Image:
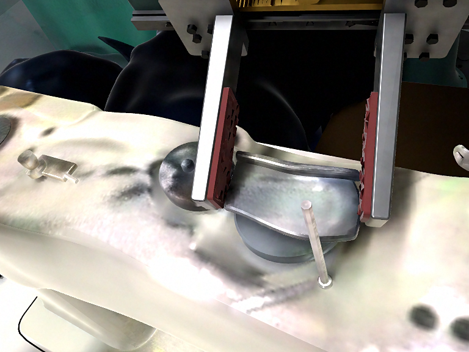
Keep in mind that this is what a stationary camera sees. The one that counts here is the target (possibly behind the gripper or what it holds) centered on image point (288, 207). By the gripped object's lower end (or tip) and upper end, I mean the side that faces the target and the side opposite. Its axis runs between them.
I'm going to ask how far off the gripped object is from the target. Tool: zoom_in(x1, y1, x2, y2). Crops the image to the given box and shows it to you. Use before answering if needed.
zoom_in(180, 80, 420, 320)
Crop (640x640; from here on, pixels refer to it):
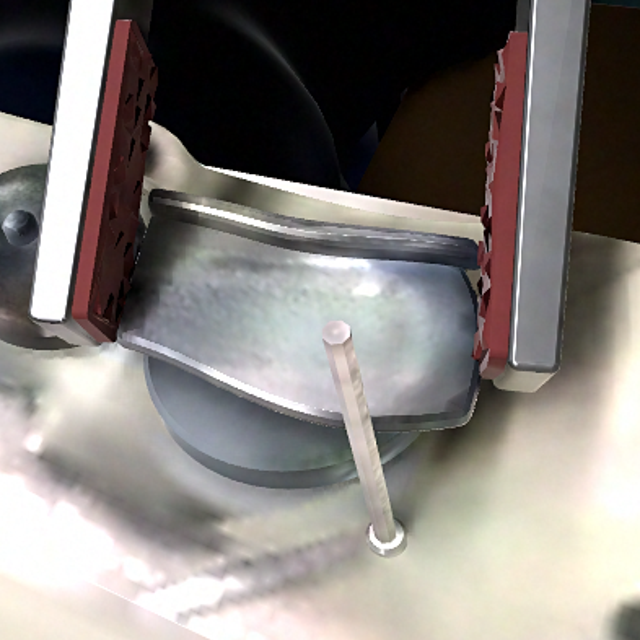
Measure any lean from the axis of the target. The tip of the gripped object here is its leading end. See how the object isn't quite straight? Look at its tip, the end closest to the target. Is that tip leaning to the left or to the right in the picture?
Left
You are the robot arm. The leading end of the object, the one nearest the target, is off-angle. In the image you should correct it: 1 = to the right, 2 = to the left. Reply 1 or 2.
1
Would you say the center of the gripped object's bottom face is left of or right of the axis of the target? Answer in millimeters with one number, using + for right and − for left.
+1
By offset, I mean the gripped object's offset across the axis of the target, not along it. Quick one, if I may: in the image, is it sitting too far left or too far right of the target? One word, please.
right
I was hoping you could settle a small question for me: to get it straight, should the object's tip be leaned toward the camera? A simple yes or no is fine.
No
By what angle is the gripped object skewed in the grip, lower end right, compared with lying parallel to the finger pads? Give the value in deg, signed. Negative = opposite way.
0
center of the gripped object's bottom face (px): (289, 317)
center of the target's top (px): (289, 338)
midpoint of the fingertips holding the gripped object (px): (285, 349)
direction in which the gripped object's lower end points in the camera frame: [0.11, 0.71, 0.70]
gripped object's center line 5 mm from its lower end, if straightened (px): (283, 295)
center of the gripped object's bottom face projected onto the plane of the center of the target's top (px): (294, 337)
